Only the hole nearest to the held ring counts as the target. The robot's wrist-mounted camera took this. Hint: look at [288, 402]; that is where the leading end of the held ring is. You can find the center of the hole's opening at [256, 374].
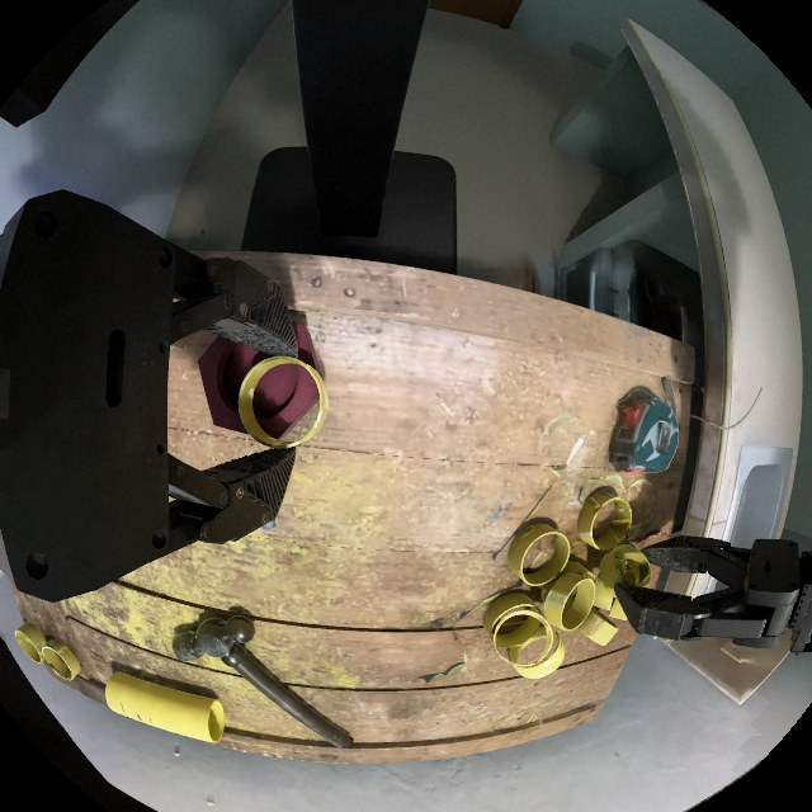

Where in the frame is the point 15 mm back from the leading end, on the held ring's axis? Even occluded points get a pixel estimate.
[281, 402]

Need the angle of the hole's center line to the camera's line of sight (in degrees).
16.3 degrees

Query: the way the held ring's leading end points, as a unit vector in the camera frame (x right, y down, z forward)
[-0.08, 0.00, 1.00]

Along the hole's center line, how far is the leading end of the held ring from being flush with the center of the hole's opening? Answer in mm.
Can't tell exactly at this size: about 0 to 14 mm. A closer look would help.

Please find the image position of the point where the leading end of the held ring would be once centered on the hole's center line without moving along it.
[254, 374]

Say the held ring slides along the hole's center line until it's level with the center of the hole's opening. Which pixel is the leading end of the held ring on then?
[289, 402]

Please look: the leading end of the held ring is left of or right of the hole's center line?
right

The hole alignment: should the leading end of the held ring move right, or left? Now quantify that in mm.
left, 22 mm

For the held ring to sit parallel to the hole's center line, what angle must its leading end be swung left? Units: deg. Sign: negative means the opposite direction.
4.3

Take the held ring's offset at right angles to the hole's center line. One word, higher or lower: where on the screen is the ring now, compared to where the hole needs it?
lower

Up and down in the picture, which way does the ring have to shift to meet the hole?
Up
